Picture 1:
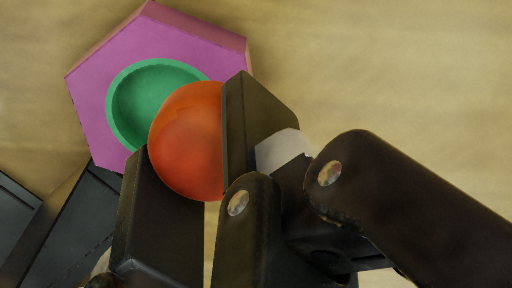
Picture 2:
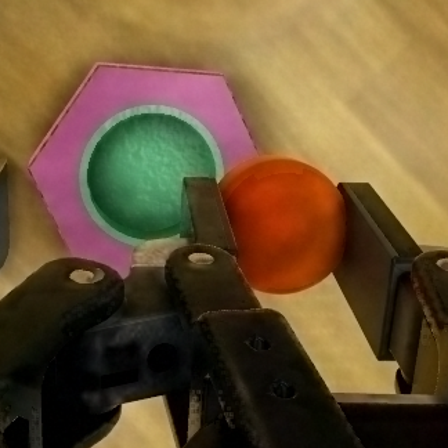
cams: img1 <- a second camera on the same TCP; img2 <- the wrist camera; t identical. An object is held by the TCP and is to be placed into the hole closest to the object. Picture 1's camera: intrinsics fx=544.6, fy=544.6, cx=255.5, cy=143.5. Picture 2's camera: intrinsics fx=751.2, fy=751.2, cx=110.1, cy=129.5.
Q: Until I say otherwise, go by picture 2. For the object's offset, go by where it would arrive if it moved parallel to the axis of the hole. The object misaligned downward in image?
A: Yes
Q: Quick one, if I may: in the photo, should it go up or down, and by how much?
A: Up, 3 mm
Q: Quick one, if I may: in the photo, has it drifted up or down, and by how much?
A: Down, 3 mm
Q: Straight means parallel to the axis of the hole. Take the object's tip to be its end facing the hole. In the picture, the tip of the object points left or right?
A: right
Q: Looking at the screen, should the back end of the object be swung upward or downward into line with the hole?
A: downward
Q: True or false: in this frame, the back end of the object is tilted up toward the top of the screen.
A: True
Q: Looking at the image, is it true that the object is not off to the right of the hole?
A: No
